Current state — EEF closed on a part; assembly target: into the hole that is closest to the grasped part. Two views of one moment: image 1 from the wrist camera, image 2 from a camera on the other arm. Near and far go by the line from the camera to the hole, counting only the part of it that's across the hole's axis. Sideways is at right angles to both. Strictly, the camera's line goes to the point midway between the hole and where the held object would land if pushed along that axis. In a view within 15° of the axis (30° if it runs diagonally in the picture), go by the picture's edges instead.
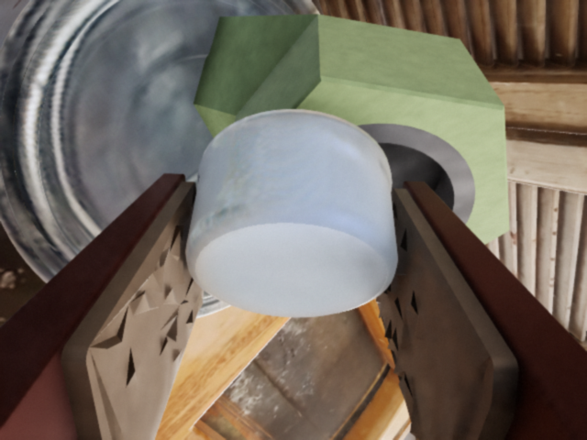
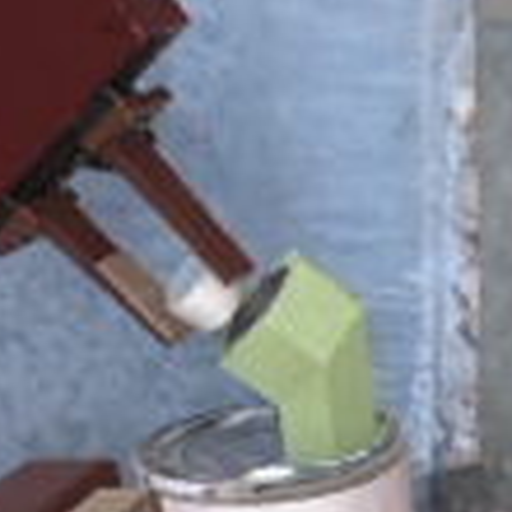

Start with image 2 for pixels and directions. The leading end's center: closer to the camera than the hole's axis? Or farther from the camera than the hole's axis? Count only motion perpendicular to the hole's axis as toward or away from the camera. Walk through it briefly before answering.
Image 2: leading end at [223, 301], hole at [256, 305]
Image 1: leading end at [294, 185], hole at [368, 212]
Let g be the gap along the axis, d the offset away from image 2's camera, and s the offset downward in image 2
s ≈ 7.0 mm
In image 2 it looks 10.7 mm out along the axis: 0.98 g + 0.21 d = 10.7
In image 1 it looks -6.2 mm out along the axis: 0.69 g - 0.7 d + 0.18 s = -6.2
Solving: g = 7.1 mm, d = 17.7 mm
Answer: farther

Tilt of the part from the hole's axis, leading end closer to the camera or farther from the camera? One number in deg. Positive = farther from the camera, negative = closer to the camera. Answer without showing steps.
8
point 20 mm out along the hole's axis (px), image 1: [380, 296]
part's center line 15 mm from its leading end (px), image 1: [291, 263]
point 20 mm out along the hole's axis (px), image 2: [214, 273]
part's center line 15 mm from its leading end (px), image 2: [191, 281]
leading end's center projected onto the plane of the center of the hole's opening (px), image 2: [238, 313]
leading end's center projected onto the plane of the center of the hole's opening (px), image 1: [295, 159]

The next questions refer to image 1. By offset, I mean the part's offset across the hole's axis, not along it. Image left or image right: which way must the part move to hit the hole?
Image right

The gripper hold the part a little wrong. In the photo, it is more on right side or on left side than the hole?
Left side
